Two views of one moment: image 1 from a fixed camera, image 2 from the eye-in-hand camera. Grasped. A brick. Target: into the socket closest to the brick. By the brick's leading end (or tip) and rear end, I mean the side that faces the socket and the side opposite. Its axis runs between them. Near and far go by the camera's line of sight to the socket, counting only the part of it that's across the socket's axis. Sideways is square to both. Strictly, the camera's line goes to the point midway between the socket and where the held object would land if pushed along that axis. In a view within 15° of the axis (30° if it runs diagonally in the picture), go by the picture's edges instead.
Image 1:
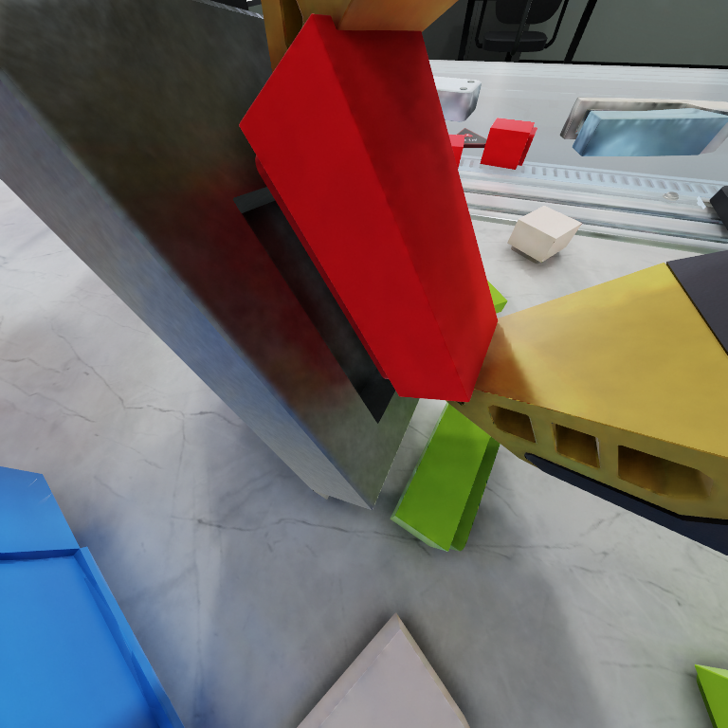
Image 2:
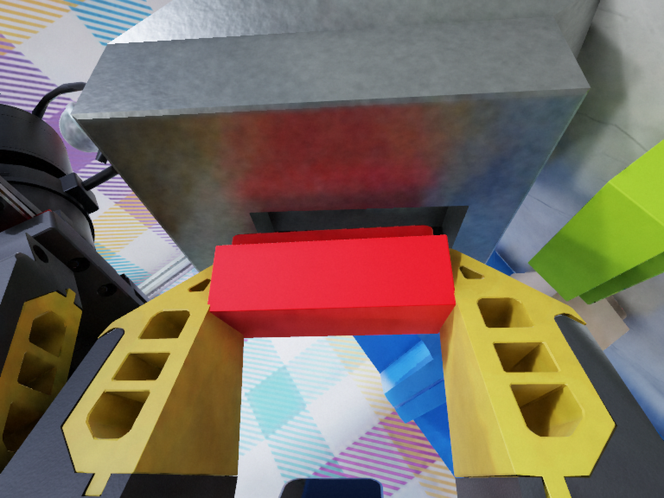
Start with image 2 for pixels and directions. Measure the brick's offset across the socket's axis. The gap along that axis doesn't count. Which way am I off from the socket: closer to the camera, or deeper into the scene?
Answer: Closer to the camera.
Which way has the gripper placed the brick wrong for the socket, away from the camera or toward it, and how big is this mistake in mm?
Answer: Toward the camera, 3 mm.
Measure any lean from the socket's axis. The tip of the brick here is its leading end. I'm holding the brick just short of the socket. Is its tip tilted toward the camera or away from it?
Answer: Toward the camera.
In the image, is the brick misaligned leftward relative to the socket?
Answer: Yes
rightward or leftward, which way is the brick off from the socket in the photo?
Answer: leftward
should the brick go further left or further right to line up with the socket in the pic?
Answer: further right
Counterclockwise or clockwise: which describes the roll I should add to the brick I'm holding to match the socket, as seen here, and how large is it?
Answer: Clockwise, 2.2°.
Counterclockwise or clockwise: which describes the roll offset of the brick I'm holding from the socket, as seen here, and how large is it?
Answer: Counterclockwise, 2.2°.
